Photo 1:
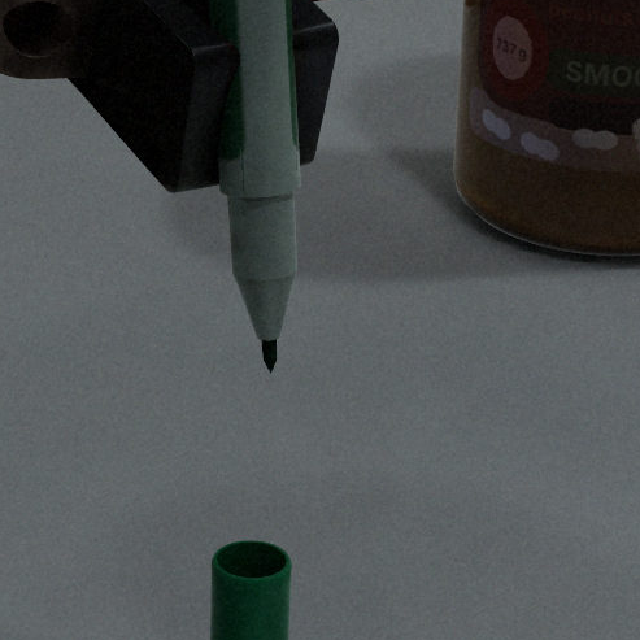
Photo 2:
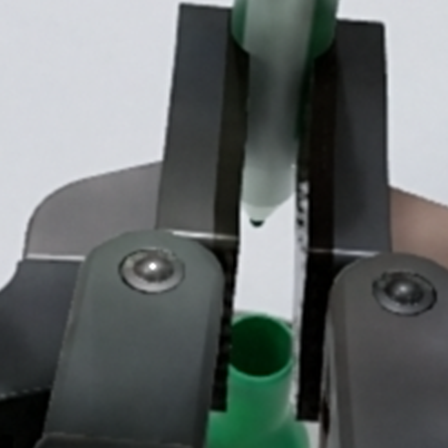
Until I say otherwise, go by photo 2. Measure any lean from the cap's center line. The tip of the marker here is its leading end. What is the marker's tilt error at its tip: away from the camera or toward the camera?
The tip is off by 10° away from the camera.
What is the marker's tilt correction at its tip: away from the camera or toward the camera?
The tip needs 10° toward the camera.
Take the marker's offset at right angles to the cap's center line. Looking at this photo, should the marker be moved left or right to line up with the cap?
It should be moved right.
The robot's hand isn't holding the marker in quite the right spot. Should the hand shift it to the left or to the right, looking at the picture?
It should shift it to the right.
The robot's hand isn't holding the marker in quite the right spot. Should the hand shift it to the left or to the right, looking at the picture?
It should shift it to the right.
